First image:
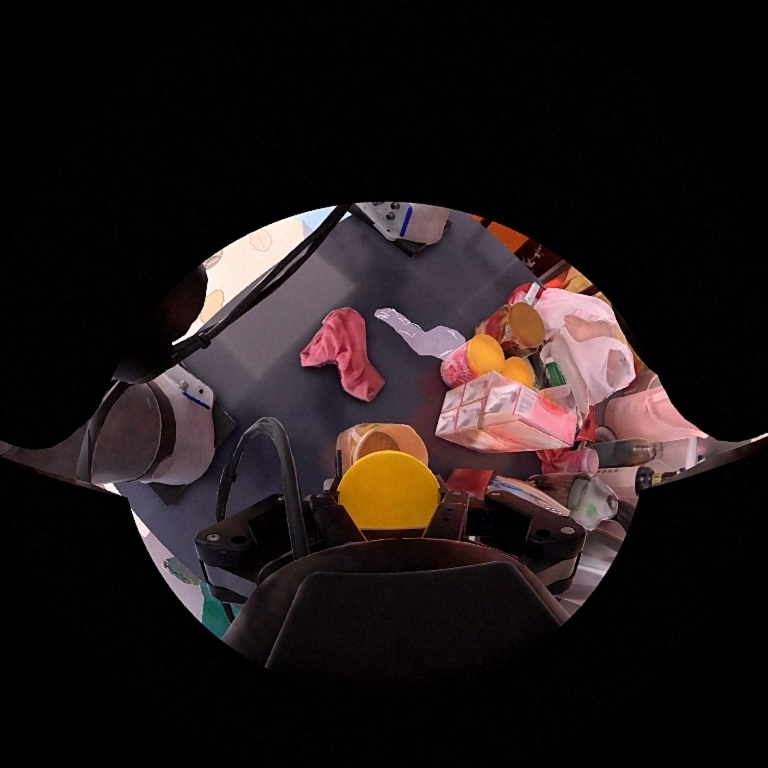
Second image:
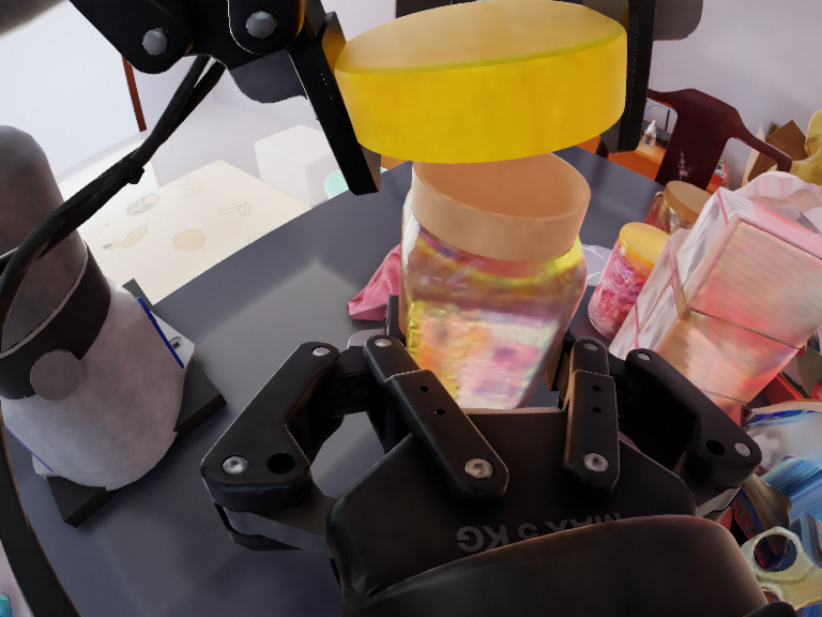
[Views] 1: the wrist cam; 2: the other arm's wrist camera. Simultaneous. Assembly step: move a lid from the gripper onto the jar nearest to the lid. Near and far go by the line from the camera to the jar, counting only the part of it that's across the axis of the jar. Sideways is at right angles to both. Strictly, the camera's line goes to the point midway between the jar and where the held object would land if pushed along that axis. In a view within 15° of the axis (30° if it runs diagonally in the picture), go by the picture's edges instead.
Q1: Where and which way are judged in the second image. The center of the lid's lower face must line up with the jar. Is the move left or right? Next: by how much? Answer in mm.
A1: right, 8 mm
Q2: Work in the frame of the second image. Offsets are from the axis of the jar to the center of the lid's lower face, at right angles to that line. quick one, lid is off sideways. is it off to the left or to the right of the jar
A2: to the left
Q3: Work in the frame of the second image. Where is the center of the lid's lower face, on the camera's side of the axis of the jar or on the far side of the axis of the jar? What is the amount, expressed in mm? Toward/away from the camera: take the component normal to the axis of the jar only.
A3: camera's side, 24 mm
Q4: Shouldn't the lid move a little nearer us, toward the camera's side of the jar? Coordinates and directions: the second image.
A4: No
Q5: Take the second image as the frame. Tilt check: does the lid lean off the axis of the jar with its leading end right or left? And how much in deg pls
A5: right, 14 degrees
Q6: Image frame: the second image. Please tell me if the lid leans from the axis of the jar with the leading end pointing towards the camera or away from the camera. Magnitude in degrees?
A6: away, 8 degrees
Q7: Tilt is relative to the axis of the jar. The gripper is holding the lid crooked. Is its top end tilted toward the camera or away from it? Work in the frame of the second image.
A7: toward
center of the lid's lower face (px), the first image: (388, 498)
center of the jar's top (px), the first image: (393, 461)
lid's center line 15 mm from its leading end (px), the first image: (389, 505)
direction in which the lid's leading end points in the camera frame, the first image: [-0.01, 0.16, 0.99]
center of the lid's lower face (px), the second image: (484, 92)
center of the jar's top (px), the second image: (503, 169)
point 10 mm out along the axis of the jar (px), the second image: (509, 138)
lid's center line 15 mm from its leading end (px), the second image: (473, 26)
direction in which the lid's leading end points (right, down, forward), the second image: [0.22, 0.61, 0.76]
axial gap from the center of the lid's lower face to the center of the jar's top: 29 mm
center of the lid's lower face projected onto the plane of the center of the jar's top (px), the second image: (469, 204)
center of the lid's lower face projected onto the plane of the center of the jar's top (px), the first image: (376, 492)
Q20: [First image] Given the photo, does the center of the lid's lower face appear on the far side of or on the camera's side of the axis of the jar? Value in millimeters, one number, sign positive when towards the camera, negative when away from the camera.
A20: 6
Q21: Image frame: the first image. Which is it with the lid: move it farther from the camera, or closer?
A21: Move it farther from the camera, 6 mm.
